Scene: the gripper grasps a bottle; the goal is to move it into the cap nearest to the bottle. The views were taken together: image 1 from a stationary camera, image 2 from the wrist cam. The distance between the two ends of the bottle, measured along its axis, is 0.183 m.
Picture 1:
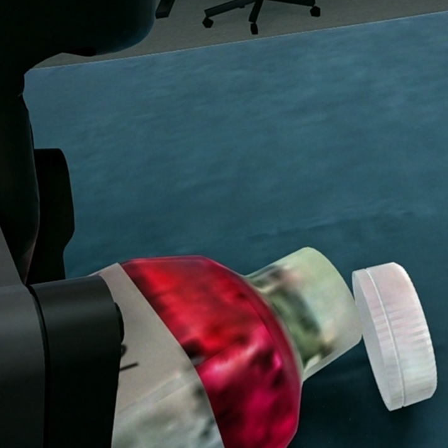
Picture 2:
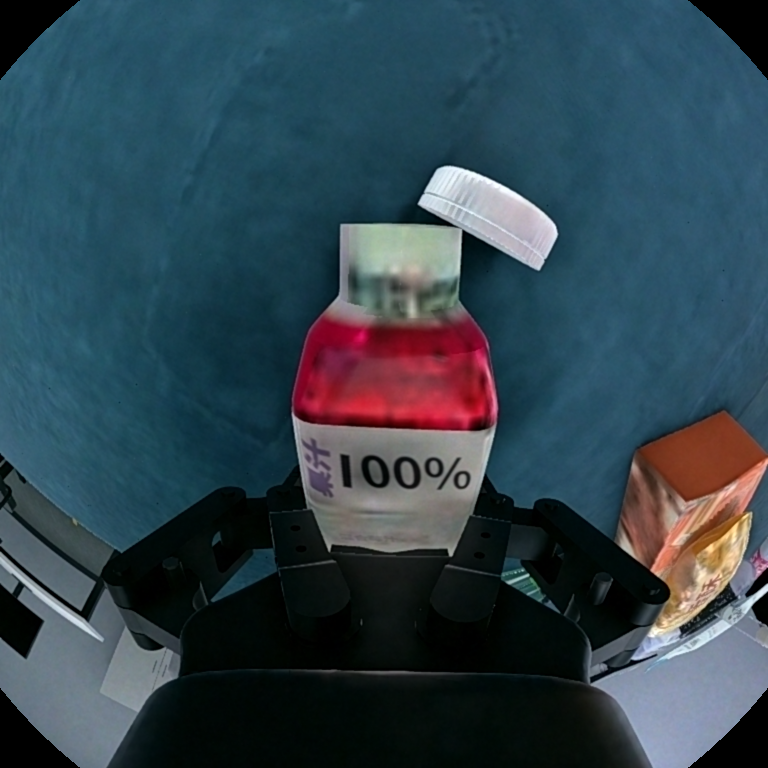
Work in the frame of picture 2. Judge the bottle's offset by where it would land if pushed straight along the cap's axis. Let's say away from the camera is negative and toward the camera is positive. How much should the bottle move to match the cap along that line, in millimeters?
-4.1 mm
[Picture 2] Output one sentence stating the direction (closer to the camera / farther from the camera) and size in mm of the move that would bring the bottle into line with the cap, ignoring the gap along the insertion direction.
Move it 4.1 mm farther from the camera.
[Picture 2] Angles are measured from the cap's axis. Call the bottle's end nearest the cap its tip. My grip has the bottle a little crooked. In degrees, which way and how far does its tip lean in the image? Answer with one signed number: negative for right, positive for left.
24°
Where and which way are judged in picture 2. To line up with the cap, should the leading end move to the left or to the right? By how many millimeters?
right, 21.0 mm
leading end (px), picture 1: (329, 295)
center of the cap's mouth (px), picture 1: (371, 339)
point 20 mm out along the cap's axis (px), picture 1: (300, 359)
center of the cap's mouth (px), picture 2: (479, 235)
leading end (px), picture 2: (401, 223)
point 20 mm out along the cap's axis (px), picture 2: (447, 293)
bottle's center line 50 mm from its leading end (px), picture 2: (395, 382)
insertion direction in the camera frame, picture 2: [0.42, -0.78, -0.46]
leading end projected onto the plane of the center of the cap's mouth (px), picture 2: (413, 199)
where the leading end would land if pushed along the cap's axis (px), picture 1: (353, 289)
